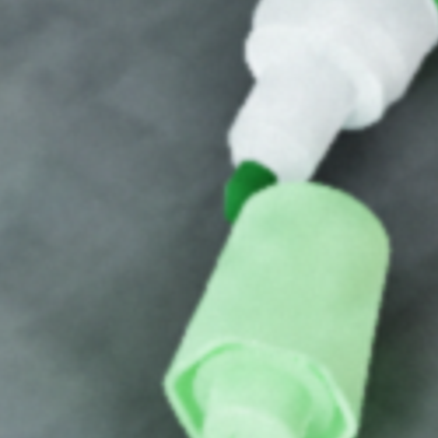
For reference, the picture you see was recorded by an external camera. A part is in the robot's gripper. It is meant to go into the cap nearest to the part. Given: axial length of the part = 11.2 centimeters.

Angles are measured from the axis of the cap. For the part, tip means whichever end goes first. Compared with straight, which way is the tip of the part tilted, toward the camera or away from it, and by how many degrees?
Away from the camera, 11°

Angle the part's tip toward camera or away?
toward

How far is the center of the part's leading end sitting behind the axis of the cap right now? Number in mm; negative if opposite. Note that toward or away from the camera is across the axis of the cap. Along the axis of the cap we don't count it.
6

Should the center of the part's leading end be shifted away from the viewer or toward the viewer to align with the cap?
toward

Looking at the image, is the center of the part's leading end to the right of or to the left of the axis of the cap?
left

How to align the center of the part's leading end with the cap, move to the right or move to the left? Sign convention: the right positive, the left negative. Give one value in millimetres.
8

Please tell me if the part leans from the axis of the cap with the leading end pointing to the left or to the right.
left

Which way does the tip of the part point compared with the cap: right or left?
Left
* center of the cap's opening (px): (313, 237)
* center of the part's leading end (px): (232, 219)
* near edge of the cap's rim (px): (328, 191)
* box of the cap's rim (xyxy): [244, 187, 382, 287]
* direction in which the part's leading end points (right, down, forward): [-0.38, 0.74, -0.56]
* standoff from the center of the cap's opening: 4 mm
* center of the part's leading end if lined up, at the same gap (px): (323, 207)
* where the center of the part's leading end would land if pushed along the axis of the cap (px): (222, 249)
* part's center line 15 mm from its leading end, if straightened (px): (266, 114)
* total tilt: 15°
